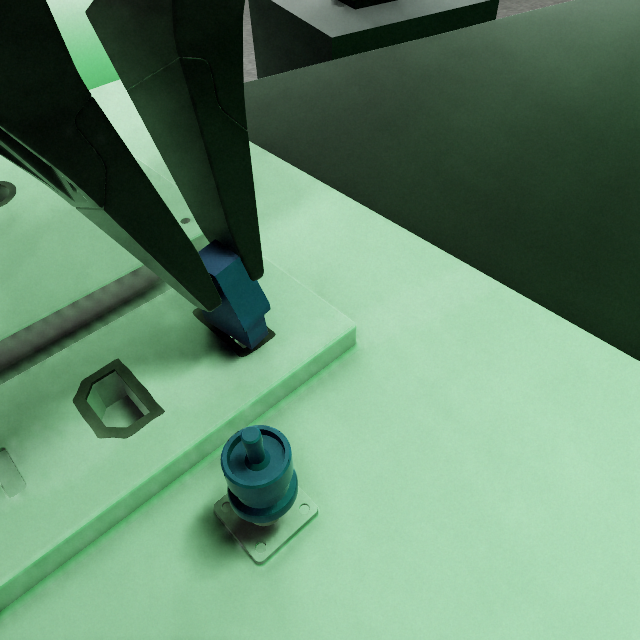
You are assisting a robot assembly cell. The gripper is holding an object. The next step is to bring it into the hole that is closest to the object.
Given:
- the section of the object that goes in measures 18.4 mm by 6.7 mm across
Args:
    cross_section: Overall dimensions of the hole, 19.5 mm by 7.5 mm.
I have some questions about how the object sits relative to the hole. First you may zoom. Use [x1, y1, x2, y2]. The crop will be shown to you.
[130, 220, 330, 420]
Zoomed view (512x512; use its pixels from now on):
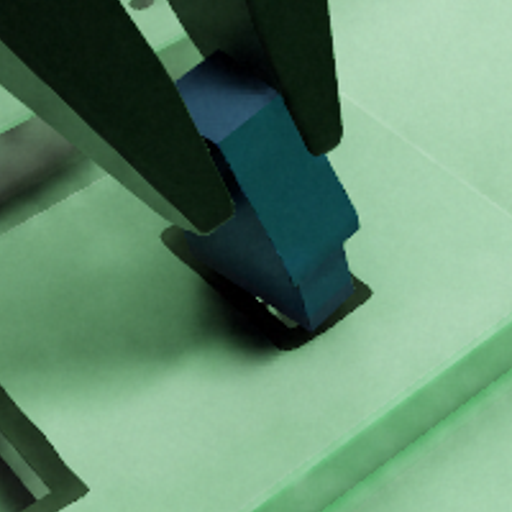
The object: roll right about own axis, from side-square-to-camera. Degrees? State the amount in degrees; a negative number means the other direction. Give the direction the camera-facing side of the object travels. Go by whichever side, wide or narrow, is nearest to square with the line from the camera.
32
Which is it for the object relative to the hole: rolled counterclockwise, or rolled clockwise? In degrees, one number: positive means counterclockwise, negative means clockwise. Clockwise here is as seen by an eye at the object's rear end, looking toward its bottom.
8
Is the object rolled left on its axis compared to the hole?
no
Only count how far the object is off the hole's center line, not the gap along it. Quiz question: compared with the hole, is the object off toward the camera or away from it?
Toward it
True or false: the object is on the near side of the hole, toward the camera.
True
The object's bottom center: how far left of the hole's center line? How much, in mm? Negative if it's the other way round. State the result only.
-1
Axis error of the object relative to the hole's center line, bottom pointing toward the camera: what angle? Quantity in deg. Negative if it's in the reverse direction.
-2
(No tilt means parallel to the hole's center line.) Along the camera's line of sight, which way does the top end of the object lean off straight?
Toward the camera
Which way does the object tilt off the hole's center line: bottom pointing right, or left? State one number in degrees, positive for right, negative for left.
3
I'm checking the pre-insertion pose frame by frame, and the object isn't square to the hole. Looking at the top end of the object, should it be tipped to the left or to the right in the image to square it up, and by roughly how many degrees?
To the right, about 3°
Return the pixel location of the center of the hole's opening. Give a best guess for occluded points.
[264, 263]
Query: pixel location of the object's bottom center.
[272, 273]
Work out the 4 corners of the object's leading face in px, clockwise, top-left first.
[191, 255], [235, 218], [355, 292], [312, 333]
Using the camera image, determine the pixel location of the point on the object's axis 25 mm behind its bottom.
[217, 101]
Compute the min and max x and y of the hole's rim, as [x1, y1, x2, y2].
[185, 202, 346, 330]
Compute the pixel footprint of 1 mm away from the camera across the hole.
6.5
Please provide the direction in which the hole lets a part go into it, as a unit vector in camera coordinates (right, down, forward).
[0.03, 0.69, 0.73]
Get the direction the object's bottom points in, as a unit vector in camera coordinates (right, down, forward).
[0.08, 0.65, 0.76]
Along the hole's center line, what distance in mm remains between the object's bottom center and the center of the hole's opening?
2 mm
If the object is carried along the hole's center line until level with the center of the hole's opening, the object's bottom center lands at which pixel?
[274, 285]
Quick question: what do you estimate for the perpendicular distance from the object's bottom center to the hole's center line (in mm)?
4 mm
